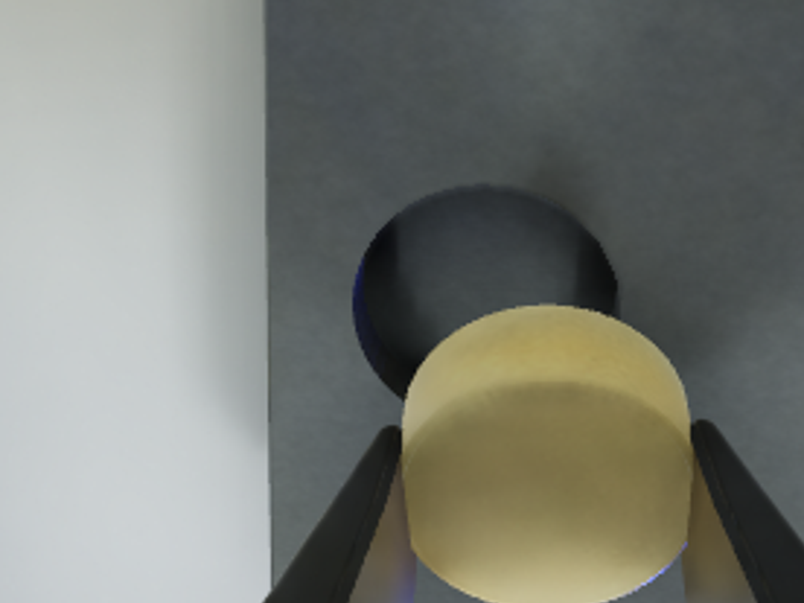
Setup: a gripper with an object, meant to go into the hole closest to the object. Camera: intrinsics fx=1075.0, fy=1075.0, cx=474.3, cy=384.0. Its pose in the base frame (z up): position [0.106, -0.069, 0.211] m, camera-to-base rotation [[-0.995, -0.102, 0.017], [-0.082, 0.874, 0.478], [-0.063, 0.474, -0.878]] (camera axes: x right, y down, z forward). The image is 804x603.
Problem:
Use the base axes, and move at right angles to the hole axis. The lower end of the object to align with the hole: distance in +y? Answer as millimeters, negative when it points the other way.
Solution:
-5.2

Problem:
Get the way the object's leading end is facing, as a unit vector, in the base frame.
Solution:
[0.03, -0.12, -0.99]

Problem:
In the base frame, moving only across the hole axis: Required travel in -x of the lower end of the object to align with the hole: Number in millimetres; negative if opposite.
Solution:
-8.2

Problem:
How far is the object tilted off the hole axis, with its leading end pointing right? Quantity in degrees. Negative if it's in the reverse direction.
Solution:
-2

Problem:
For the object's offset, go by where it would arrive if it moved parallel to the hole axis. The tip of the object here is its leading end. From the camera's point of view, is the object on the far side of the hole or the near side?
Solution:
The far side

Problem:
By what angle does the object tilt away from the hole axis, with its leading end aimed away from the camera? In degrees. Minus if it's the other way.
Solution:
-7

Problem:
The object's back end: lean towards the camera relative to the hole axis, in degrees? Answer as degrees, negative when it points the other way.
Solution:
-7

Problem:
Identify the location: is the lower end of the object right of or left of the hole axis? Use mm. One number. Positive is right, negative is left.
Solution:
8.0

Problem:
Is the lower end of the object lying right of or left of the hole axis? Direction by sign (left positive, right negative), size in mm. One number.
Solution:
-8.0

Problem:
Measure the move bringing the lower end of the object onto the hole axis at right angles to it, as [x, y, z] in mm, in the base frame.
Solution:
[8.2, -5.2, 0.0]
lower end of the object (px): (545, 425)
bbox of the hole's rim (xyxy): [352, 185, 619, 428]
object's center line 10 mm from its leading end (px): (546, 482)
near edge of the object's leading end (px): (556, 303)
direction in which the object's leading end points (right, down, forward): [0.04, -0.58, 0.82]
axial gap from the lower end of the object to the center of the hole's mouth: 16.7 mm
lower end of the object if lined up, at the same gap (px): (477, 376)
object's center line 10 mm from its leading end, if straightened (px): (544, 473)
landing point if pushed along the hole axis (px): (545, 358)
